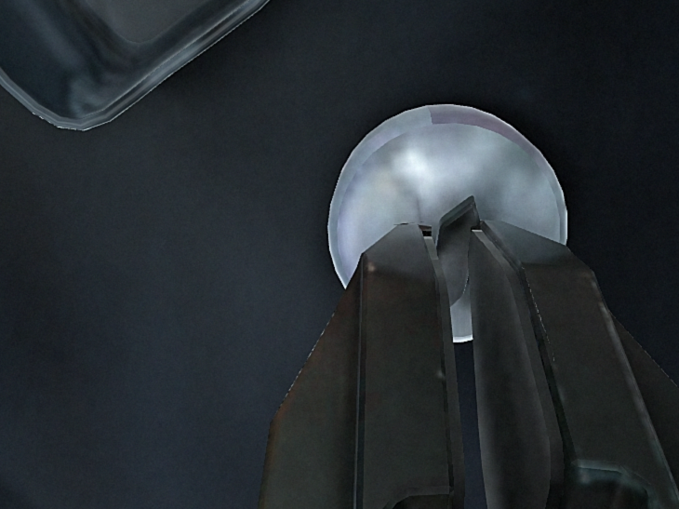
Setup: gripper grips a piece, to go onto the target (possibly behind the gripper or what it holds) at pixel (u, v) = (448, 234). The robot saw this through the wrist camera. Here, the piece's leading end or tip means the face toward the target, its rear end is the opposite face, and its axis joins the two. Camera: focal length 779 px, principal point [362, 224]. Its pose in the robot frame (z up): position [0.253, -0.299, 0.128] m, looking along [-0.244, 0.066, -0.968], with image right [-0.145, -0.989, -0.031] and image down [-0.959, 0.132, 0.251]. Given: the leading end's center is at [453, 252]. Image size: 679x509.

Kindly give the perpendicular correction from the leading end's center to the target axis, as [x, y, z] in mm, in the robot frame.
[0.5, 0.1, 0.0]
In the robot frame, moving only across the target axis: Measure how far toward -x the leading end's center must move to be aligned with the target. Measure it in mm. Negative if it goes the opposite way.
-0.5
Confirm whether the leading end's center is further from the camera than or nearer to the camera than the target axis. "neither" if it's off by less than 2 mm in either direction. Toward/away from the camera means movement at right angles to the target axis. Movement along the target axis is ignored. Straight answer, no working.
neither
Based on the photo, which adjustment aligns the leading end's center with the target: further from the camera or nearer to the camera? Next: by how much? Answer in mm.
0.6 mm nearer
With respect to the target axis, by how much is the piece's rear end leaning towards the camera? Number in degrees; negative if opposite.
-16.4
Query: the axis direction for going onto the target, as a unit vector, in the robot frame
[0.00, 0.00, -1.00]
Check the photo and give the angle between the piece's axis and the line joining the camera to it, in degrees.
33.9
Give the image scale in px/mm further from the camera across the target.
6.4
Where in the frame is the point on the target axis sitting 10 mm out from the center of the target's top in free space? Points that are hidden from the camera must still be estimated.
[453, 253]
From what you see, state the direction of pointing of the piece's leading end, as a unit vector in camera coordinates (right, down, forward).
[0.02, -0.52, 0.85]
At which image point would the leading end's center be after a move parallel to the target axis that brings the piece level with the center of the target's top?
[449, 237]
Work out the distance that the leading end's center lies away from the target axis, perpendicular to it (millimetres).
0.6
